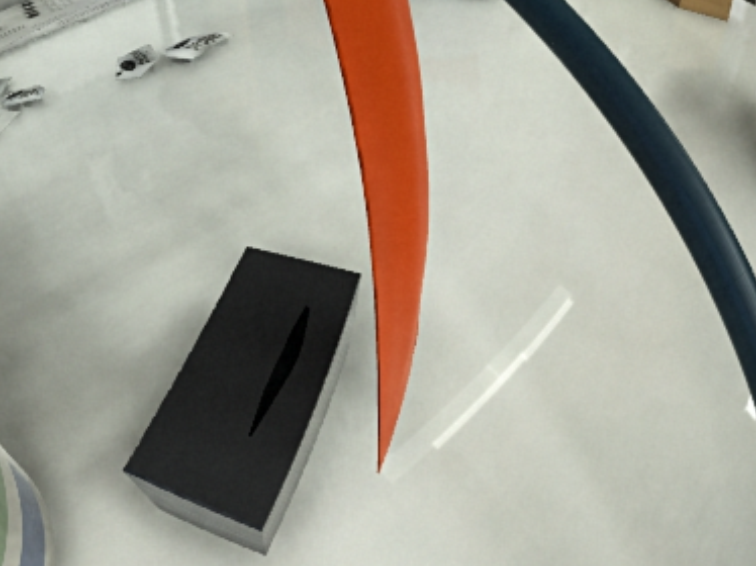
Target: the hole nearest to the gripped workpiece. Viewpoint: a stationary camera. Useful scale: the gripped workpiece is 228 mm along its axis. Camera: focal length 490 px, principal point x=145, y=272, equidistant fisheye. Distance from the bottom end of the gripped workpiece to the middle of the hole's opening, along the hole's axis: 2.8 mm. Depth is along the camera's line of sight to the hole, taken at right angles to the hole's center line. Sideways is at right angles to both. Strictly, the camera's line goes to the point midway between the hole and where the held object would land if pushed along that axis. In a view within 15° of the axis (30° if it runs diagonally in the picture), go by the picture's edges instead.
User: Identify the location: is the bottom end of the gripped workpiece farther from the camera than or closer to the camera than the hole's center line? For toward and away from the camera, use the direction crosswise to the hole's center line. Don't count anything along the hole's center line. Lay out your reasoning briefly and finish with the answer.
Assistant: Bottom at x=401, y=399, hole at x=283, y=367
Gap along the axis ≈ 2.8 mm
Pushed straight in, it lands at x=397, y=407
Its miss has a component of 18.5 px closer to the camera
Scale that way ≈ 5.42 px/mm
Offset = 18.5 / 5.42 = 3.4 mm
Final answer: closer
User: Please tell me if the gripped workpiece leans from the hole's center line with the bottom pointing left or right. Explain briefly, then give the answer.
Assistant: Bottom at x=401, y=399
50 mm back along its center line: x=392, y=104
If it were straight, that would be at x=493, y=113
The difference has a component of 100.5 px left
At about 11.64 px/mm, that's 100.5 / 11.64 = 8.6 mm
Its upper end leans asin(8.6 / 50) = 10° that way, so its bottom points right
Final answer: right
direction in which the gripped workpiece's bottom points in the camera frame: [0.38, 0.67, 0.64]
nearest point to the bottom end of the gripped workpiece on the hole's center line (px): x=283, y=359
